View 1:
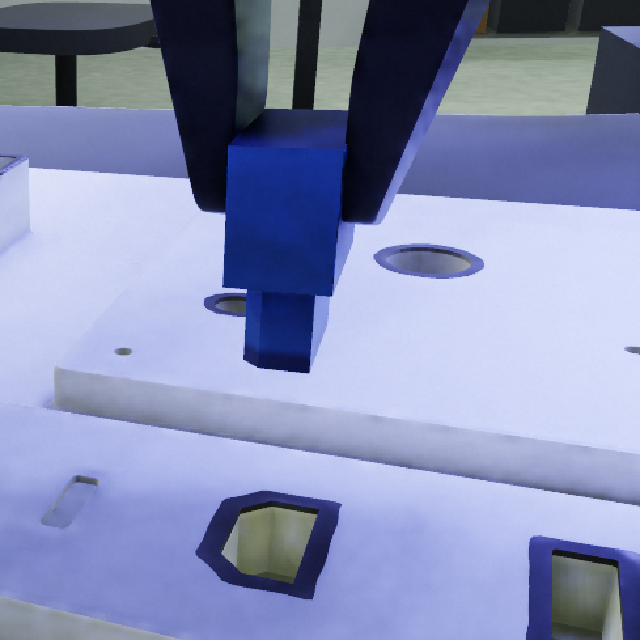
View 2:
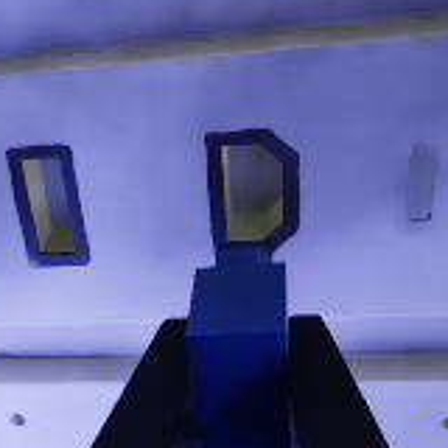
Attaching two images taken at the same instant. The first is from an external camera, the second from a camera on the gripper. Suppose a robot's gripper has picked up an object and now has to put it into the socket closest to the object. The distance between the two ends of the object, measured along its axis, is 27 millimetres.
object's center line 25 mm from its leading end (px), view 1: (299, 141)
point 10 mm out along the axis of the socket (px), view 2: (251, 221)
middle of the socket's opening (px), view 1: (268, 537)
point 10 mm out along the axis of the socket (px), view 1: (273, 470)
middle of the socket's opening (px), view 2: (253, 195)
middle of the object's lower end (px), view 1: (285, 344)
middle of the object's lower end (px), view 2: (248, 288)

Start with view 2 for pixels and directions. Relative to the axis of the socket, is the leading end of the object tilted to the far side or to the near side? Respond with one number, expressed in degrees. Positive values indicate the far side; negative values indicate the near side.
-1

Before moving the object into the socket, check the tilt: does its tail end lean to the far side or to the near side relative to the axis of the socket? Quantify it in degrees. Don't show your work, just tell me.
far side, 1°
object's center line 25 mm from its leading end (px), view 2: (242, 393)
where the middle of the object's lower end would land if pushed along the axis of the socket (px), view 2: (255, 210)

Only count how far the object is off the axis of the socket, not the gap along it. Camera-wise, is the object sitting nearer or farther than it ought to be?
farther

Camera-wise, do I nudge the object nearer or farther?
nearer
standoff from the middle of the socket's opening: 26.3 mm
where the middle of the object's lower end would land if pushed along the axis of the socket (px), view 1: (271, 525)

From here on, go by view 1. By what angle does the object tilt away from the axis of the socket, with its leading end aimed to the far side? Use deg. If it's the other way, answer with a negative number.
-1
